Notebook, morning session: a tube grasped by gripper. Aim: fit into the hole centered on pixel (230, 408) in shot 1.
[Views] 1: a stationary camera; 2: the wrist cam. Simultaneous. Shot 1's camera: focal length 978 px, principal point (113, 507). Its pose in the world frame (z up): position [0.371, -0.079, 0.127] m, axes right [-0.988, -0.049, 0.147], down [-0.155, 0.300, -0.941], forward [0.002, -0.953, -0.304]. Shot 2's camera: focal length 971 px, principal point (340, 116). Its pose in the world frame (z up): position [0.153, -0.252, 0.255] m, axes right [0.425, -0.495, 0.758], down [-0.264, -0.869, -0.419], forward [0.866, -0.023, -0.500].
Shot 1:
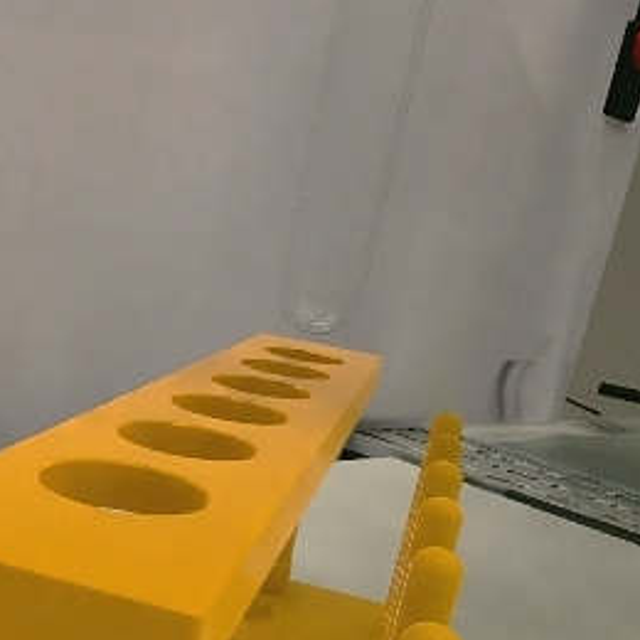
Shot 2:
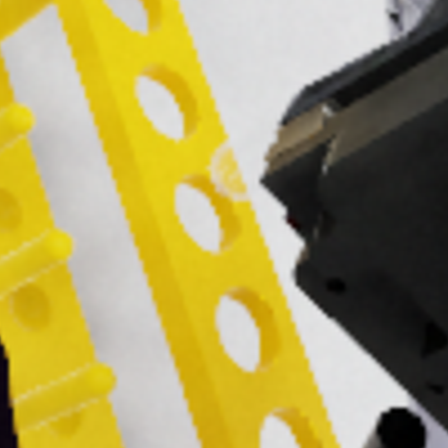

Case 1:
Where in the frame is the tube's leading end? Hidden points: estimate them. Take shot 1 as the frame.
(310, 333)

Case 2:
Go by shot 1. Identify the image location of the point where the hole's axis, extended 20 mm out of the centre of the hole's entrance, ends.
(250, 302)

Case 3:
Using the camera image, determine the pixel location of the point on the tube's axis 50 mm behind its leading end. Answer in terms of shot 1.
(379, 27)

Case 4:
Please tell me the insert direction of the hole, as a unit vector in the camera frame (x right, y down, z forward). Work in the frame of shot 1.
[-0.15, 0.94, 0.30]

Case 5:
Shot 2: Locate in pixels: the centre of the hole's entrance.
(209, 212)

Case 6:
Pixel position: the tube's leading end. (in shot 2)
(220, 181)

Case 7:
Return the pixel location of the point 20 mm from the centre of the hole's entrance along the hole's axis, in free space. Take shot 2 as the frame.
(263, 182)

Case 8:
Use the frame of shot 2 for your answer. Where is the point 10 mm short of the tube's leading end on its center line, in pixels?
(248, 164)

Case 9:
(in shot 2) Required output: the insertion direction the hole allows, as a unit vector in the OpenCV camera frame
[-0.76, 0.42, 0.50]

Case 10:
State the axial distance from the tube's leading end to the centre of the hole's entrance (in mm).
16.7 mm

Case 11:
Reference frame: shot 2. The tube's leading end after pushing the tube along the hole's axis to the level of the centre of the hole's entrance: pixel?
(174, 207)

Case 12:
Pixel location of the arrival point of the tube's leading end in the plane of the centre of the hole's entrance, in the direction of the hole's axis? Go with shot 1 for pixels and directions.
(291, 424)

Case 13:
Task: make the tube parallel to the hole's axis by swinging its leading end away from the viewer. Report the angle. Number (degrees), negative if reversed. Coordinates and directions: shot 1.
-1

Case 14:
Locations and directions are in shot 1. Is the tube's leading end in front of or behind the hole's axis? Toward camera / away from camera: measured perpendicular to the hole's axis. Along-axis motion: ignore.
in front

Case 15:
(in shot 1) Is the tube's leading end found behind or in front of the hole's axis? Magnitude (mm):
in front, 4.3 mm

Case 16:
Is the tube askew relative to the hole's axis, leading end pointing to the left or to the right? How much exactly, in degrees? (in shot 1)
left, 1 degree
